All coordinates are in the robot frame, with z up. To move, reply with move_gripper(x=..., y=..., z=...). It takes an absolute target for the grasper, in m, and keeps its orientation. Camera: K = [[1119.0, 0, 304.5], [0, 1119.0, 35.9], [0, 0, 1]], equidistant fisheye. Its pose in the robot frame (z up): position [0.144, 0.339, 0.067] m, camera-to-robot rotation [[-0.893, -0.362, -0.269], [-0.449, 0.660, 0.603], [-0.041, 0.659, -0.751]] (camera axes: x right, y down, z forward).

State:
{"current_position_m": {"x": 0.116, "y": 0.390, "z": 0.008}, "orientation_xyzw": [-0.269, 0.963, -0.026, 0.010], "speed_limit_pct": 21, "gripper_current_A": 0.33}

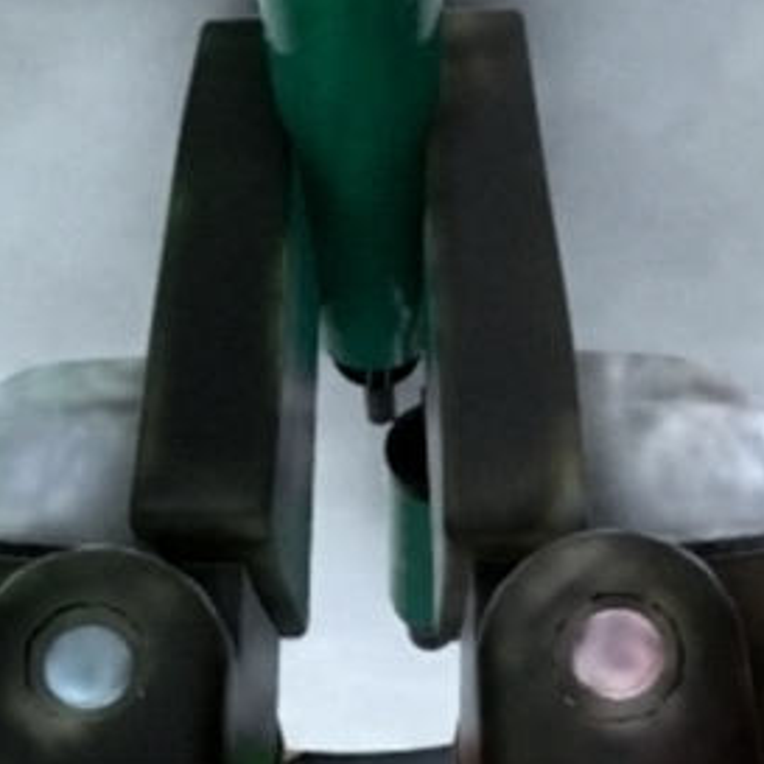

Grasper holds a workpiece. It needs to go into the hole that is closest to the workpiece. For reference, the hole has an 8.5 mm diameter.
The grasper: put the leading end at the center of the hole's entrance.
move_gripper(x=0.110, y=0.389, z=0.011)
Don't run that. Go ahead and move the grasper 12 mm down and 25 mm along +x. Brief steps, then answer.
Now at {"x": 0.116, "y": 0.390, "z": 0.008}
Move by {"x": 0.025, "y": 0.000, "z": -0.012}
x: 0.116 + 0.025 = 0.141
y: 0.390 + 0.000 = 0.390
z: 0.008 - 0.012 = -0.004
Answer: move_gripper(x=0.141, y=0.390, z=-0.004)
